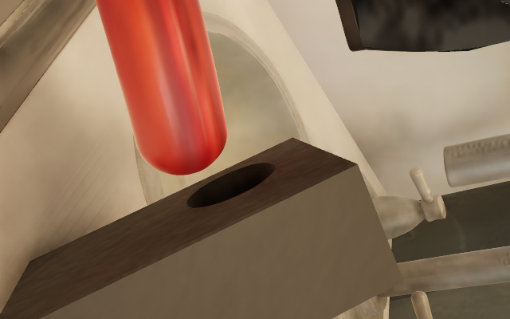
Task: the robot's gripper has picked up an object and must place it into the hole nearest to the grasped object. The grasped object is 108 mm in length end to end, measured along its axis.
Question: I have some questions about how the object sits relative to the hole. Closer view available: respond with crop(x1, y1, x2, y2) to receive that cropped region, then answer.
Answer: crop(50, 19, 350, 319)
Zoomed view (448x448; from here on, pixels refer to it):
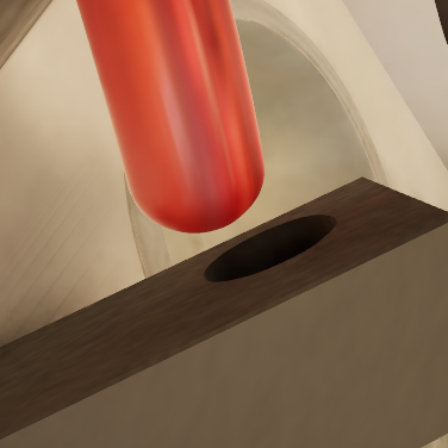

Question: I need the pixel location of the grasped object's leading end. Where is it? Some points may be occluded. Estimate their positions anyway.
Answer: (214, 227)

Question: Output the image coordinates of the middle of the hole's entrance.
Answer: (270, 246)

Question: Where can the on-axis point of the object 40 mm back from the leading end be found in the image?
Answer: (153, 20)

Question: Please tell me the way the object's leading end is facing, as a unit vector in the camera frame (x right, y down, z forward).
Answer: [0.24, 0.92, 0.30]

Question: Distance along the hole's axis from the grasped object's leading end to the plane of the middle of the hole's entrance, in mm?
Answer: 6.4 mm

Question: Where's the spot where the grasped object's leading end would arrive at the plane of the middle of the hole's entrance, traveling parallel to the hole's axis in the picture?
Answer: (228, 256)

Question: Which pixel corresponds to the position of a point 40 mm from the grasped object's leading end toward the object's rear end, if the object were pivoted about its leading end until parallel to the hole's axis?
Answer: (123, 30)

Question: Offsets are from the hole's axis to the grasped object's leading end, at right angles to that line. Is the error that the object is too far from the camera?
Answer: Yes

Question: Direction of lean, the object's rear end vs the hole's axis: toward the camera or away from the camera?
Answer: Toward

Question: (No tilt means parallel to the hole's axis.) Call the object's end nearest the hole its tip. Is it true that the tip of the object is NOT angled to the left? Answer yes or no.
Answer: no

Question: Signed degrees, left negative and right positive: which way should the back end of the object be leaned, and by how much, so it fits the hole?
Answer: -8°
